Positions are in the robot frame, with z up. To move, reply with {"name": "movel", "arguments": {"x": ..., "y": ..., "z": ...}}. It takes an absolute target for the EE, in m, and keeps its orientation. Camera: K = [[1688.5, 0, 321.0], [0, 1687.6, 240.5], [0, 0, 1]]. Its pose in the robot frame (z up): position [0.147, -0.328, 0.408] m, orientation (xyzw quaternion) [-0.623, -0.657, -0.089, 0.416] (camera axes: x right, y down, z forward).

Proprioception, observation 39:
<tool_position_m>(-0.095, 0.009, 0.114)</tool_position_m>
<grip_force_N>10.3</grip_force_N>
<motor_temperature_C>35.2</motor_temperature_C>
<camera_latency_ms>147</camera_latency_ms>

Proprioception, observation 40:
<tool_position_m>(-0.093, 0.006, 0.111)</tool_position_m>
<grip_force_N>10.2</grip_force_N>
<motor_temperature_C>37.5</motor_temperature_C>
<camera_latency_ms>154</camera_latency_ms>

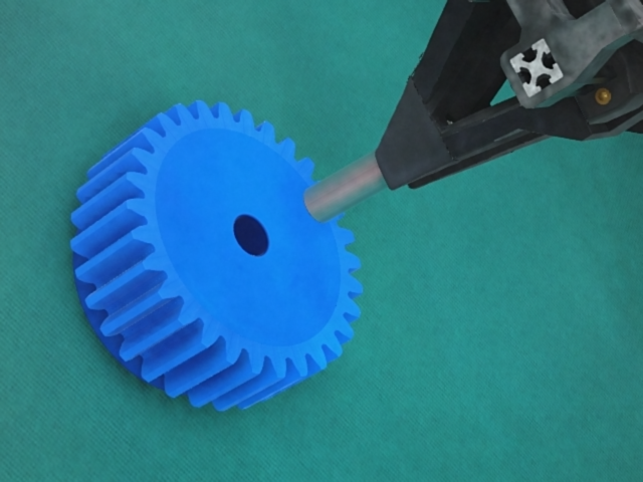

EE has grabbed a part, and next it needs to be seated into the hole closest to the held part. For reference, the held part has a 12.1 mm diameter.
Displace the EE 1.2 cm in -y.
{"name": "movel", "arguments": {"x": -0.093, "y": -0.006, "z": 0.111}}
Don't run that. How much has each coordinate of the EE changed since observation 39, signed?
(0.002, -0.003, -0.003)
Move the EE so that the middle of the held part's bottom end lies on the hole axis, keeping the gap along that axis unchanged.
{"name": "movel", "arguments": {"x": -0.096, "y": 0.005, "z": 0.111}}
